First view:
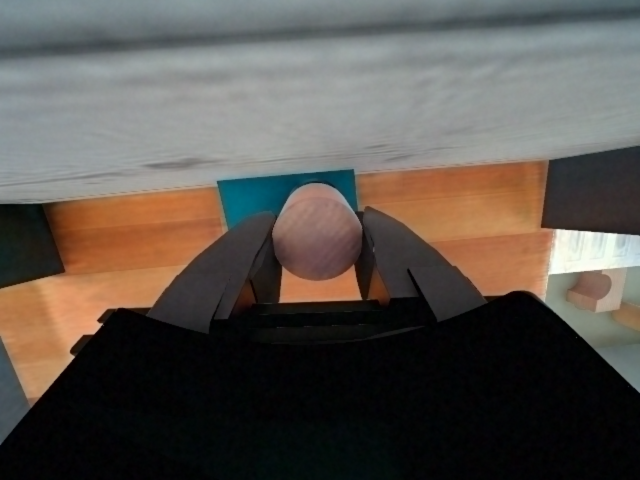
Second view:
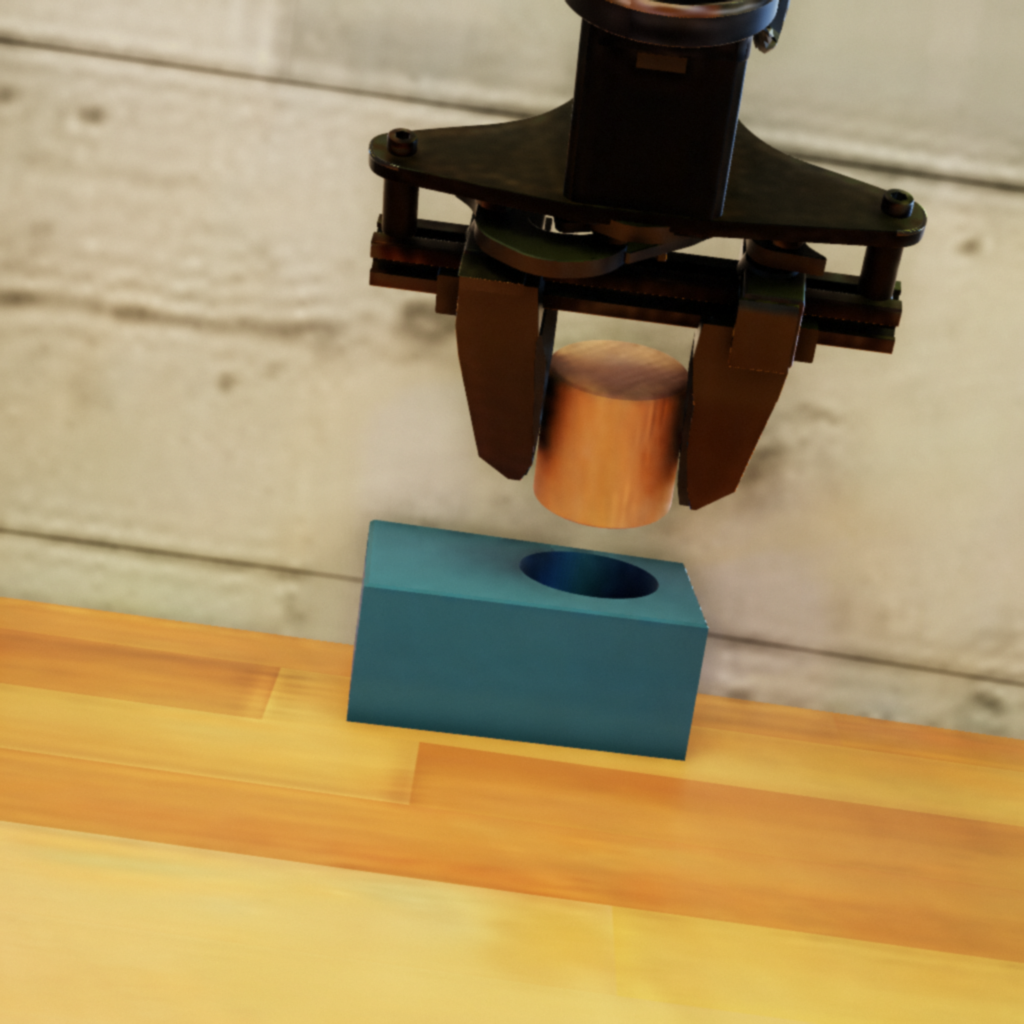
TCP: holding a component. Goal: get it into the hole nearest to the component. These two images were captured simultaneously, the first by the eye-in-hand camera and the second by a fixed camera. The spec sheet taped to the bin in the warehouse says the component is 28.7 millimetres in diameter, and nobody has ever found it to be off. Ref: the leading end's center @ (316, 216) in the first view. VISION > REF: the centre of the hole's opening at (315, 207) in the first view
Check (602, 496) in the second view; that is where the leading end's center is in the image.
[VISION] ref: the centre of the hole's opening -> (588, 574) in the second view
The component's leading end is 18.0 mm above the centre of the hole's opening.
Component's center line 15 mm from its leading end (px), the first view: (317, 227)
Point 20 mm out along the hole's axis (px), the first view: (316, 209)
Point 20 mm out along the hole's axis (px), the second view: (603, 483)
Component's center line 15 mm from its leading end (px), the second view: (610, 431)
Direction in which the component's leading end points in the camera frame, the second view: [-0.10, 0.88, 0.47]
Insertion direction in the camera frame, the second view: [-0.14, 0.95, 0.28]
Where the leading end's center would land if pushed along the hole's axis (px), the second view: (588, 578)
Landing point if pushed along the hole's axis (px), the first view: (315, 213)

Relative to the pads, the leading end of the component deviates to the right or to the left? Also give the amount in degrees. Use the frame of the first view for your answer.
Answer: 0 degrees

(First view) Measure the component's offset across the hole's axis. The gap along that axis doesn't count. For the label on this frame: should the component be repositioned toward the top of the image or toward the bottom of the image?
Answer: Top

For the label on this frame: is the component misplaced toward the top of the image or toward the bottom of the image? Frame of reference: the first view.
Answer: Bottom

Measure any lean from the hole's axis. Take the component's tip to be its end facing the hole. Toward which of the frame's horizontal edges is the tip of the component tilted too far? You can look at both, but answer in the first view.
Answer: Toward the top edge

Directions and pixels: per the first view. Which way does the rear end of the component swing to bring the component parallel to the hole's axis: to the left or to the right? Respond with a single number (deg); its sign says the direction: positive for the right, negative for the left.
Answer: 1

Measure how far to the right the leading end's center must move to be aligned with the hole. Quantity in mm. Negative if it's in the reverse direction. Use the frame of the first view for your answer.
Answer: -0.2

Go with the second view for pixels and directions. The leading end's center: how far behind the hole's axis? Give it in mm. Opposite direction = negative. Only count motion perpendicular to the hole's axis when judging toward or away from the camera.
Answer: -2.9

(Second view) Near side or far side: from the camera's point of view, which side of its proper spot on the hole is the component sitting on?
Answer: Near side

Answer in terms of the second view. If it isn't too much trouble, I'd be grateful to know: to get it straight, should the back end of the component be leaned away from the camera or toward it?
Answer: Away

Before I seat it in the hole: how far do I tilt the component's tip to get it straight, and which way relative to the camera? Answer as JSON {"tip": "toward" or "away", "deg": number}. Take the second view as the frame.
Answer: {"tip": "toward", "deg": 12}
